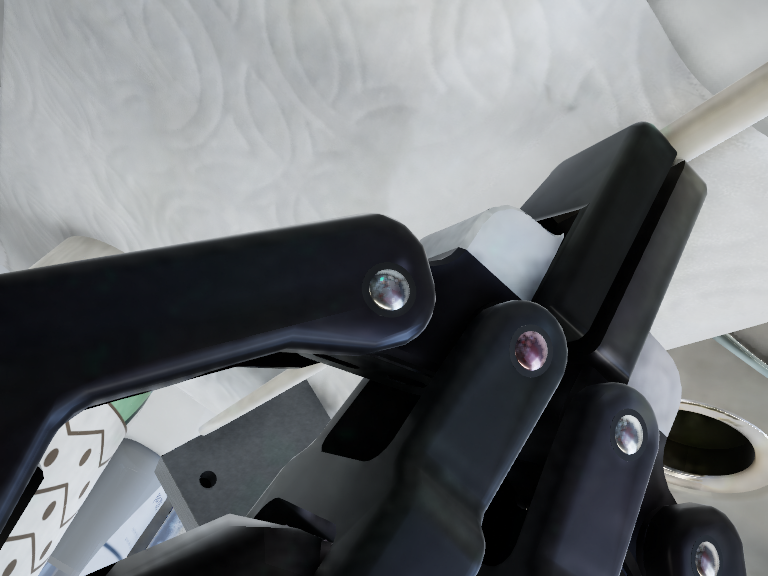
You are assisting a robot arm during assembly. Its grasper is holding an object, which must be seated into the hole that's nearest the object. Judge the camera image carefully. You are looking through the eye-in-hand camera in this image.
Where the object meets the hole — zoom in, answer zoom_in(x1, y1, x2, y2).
zoom_in(130, 350, 290, 510)
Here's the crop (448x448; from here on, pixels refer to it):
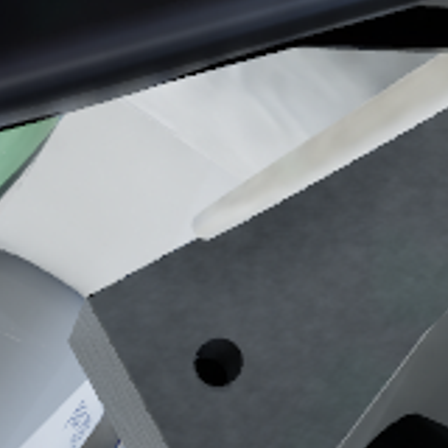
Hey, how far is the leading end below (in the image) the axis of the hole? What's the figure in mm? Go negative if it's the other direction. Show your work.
Leading end at (203, 226), hole at (218, 362)
Gap along the axis ≈ 4.0 mm
Pushed straight in, it lands at (198, 234)
Its miss has a component of 125.4 px up in the image
Scale that way ≈ 8.14 px/mm
Offset = 125.4 / 8.14 = 15.4 mm
So: -15.4
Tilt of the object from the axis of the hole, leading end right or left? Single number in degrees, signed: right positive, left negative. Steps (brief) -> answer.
Leading end at (203, 226)
50 mm back along its center line: (388, 114)
If it were straight, that would be at (274, 99)
The difference has a component of 117.5 px right
At about 9.73 px/mm, that's 117.5 / 9.73 = 12.1 mm
Its back end leans asin(12.1 / 50) = 14° that way, so its leading end points left
So: -14
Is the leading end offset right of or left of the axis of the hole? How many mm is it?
4.3 mm left
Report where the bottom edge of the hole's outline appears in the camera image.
(215, 386)
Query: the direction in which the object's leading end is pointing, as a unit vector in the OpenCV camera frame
[-0.58, 0.39, 0.71]
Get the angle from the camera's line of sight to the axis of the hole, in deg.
13
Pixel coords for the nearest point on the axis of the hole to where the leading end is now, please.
(223, 355)
